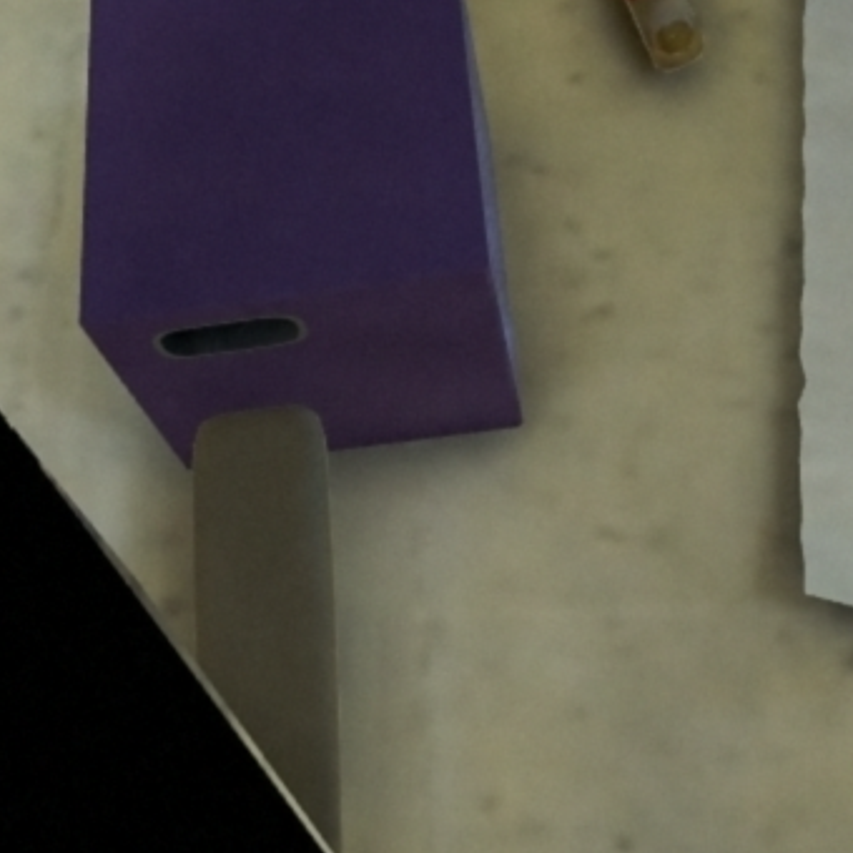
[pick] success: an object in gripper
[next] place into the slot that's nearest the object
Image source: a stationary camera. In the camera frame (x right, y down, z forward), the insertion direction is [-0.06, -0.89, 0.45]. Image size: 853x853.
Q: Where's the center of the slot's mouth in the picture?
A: (230, 337)
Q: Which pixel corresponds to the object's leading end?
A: (258, 411)
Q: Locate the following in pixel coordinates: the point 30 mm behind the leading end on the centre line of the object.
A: (267, 684)
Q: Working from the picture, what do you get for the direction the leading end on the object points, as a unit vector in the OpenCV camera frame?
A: [-0.06, -0.91, 0.41]
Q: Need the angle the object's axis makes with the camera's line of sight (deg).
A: 67 degrees
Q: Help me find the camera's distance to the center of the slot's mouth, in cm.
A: 16.7 cm
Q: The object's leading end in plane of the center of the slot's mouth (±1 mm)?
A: no
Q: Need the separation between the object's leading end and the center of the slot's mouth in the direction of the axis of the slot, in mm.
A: 10 mm
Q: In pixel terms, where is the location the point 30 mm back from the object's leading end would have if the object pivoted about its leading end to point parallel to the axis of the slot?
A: (265, 680)
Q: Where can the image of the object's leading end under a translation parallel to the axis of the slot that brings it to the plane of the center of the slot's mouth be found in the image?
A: (256, 331)
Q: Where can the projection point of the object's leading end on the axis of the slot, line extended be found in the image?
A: (231, 417)
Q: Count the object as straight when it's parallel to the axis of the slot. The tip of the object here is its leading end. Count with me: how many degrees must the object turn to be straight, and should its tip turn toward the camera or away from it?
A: 3 degrees, away from the camera.
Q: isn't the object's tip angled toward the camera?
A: yes
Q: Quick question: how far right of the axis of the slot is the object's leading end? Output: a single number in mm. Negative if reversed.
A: 3
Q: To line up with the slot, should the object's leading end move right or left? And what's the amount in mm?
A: left, 3 mm
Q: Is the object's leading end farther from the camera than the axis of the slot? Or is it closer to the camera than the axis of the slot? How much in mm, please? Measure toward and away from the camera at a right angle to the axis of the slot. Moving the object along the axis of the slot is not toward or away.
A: closer, 1 mm
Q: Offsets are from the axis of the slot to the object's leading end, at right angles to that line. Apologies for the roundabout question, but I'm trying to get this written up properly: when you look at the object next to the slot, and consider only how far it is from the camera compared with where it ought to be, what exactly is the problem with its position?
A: It's too close to the camera
